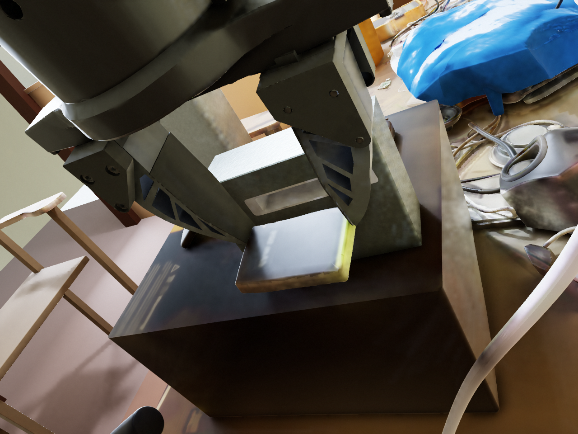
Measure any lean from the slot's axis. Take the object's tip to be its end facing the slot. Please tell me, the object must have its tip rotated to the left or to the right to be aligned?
To the right.

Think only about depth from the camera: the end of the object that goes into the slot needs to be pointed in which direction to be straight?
Away from the camera

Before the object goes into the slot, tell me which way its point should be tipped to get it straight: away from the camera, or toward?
Away

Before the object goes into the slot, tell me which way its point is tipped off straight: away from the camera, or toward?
Toward
